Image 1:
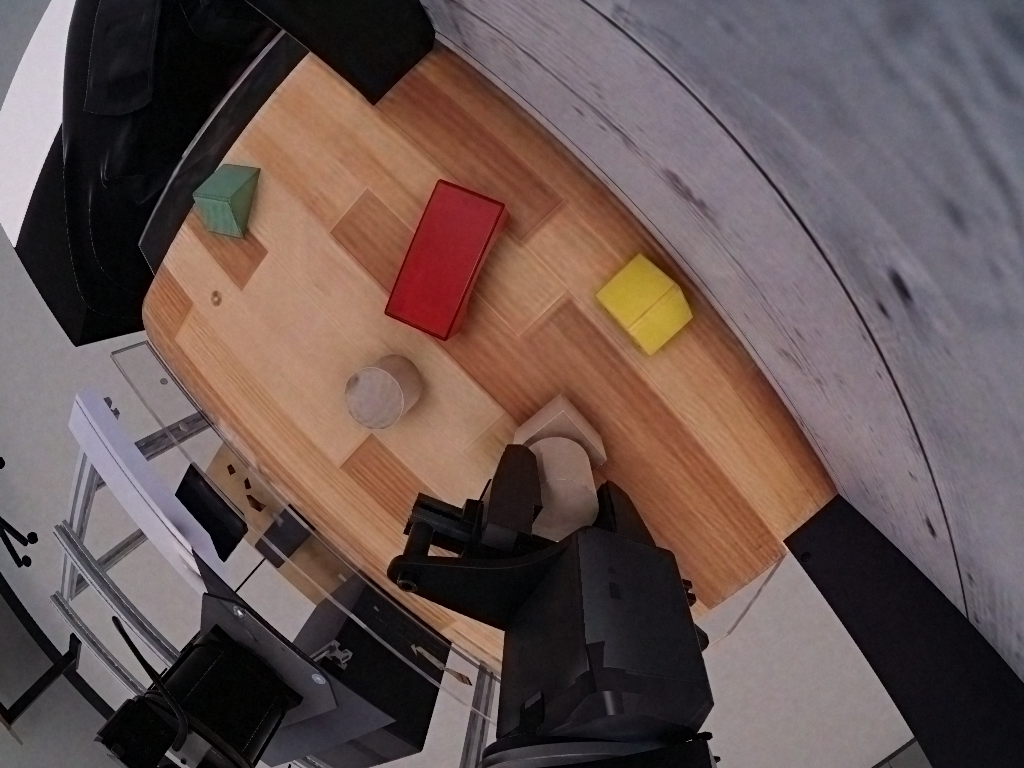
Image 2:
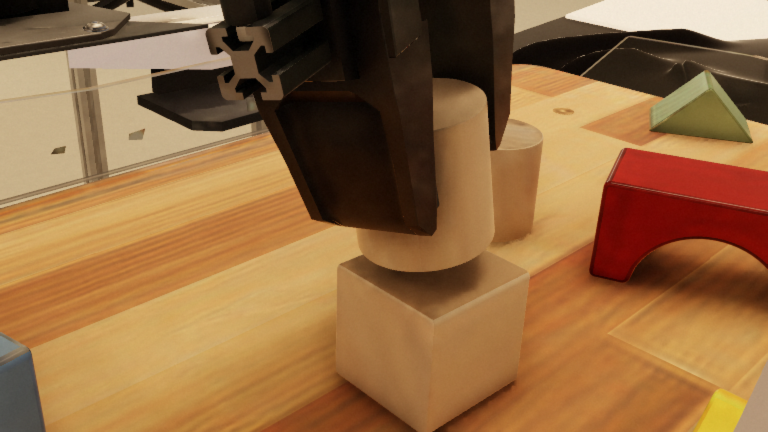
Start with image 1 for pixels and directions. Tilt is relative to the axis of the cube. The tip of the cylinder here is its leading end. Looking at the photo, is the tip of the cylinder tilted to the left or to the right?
To the left.
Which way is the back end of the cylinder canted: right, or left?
It's canted right.
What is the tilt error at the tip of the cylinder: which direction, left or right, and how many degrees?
Left, 3°
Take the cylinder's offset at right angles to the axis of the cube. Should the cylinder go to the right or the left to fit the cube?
It should go to the right.
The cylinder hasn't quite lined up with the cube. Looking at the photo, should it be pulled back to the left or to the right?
It should be pulled back to the right.
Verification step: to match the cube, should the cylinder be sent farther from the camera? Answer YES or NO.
NO
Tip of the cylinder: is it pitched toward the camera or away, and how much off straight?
Toward, 9°
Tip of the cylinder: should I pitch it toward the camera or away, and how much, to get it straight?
Away, 9°
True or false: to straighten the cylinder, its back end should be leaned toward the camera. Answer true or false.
true
